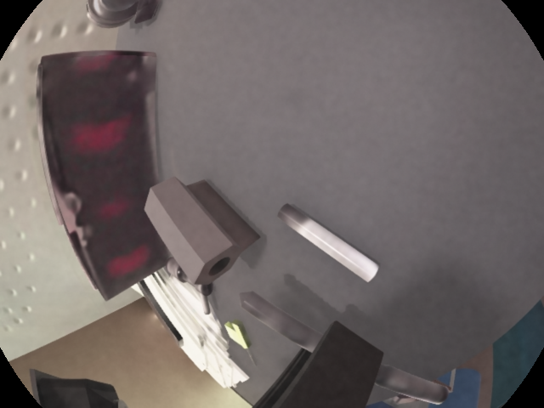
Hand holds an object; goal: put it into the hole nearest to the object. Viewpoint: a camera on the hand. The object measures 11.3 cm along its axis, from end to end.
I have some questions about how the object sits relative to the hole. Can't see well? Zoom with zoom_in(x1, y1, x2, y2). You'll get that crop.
zoom_in(160, 220, 310, 370)
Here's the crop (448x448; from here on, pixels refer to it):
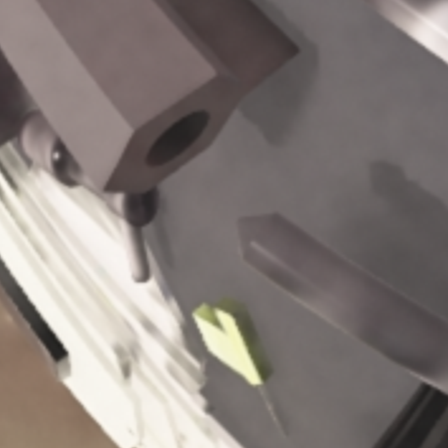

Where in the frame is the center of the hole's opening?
[177, 139]

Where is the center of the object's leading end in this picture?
[237, 220]

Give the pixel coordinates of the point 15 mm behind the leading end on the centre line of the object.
[337, 289]

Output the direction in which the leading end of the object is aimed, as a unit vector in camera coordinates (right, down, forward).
[-0.82, -0.51, 0.25]

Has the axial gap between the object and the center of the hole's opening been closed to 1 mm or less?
no

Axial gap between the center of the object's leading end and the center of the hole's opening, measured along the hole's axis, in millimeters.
14.4 mm

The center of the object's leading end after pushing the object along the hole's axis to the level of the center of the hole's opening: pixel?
[165, 138]

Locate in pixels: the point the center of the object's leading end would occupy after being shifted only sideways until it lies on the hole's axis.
[247, 218]

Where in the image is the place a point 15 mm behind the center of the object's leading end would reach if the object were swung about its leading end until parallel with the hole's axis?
[321, 307]

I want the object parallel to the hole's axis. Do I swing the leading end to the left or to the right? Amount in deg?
11° right

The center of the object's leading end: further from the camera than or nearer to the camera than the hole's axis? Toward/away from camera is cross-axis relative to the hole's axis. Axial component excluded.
nearer

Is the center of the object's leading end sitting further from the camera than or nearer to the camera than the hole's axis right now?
nearer

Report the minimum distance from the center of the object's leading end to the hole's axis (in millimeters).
3.5
